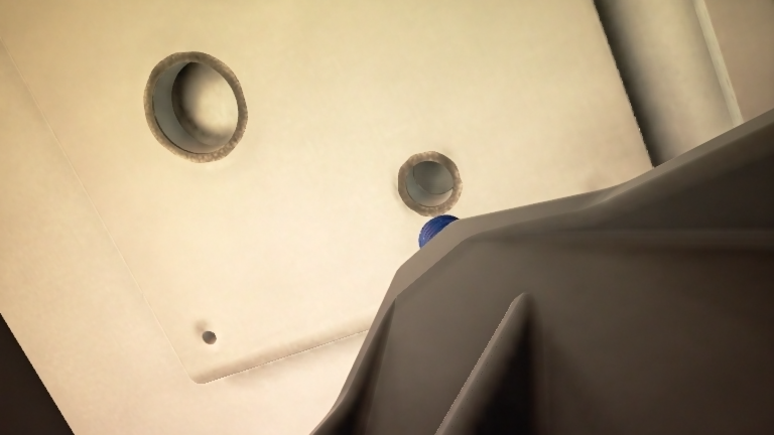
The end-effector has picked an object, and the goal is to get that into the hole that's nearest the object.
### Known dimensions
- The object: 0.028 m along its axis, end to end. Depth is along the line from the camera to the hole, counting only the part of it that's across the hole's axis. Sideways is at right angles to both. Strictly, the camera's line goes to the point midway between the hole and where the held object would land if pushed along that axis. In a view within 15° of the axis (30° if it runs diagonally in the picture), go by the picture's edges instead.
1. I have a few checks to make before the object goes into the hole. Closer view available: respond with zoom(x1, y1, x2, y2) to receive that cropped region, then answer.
zoom(370, 140, 540, 310)
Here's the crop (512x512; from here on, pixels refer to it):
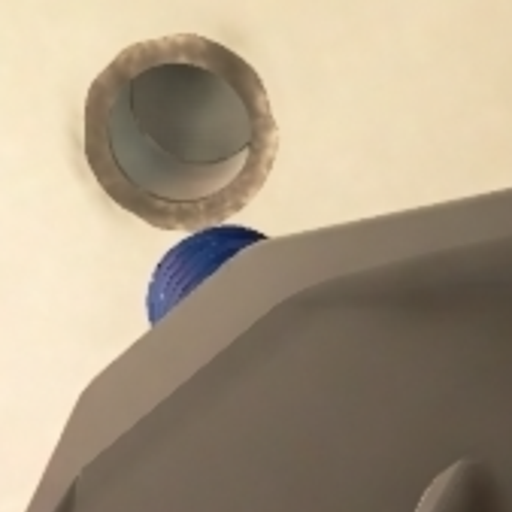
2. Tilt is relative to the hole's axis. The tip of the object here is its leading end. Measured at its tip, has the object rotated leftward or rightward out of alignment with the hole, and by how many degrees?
Leftward, 16.6°
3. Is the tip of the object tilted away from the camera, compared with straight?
Yes
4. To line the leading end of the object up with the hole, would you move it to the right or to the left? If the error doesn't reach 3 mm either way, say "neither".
Left
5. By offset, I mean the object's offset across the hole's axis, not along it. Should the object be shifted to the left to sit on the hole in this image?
Yes
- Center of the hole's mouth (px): x=178, y=133
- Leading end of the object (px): x=220, y=294
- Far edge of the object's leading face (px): x=193, y=365
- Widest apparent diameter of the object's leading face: 156 px
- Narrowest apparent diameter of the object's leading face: 142 px
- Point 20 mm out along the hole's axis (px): x=127, y=232
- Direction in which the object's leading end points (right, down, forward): [-0.12, -0.29, 0.95]
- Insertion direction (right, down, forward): [0.20, -0.32, 0.93]
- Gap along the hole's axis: 26.4 mm
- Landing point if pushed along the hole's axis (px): x=271, y=152
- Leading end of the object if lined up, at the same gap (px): x=108, y=271
